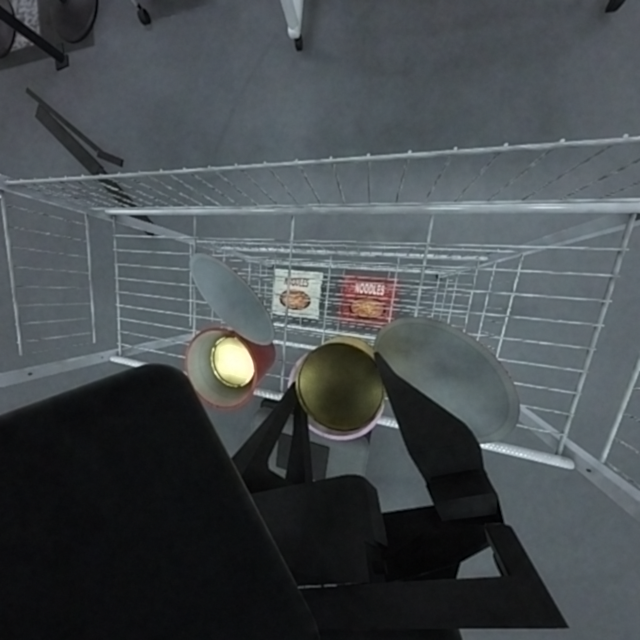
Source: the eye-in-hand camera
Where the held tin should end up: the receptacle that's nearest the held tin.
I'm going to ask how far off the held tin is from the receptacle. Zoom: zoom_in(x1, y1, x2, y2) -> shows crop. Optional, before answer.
zoom_in(260, 240, 510, 490)
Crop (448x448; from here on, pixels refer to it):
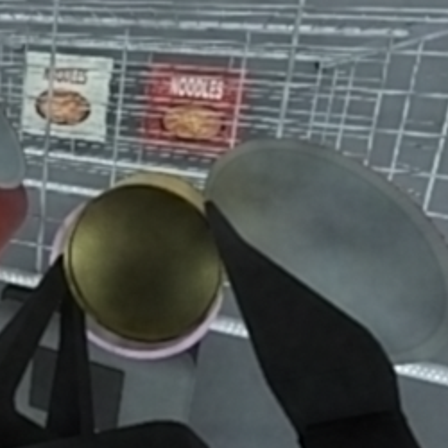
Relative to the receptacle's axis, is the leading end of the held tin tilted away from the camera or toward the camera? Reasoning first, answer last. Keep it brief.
If it were straight, the held tin would be seen about 22° from end-on
It's seen about 18° from end-on
Its back end leans 22 - 18 = 4° toward the camera, so its leading end points away from the camera
So: away
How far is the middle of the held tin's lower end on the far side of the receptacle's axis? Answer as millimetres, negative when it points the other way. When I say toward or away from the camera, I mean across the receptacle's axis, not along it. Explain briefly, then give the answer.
Leading end at (153, 233), receptacle at (131, 275)
Gap along the axis ≈ 10.5 mm
Pushed straight in, it lands at (155, 226)
Its miss has a component of 54.4 px toward the camera
Scale that way ≈ 1.76 px/mm
Offset = 54.4 / 1.76 = 30.9 mm
So: -30.9
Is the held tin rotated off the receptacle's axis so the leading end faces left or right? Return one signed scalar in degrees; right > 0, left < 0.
2
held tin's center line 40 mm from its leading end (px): (140, 264)
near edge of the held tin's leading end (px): (174, 175)
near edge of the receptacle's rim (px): (157, 202)
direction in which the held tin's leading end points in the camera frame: [0.25, -0.05, 0.97]
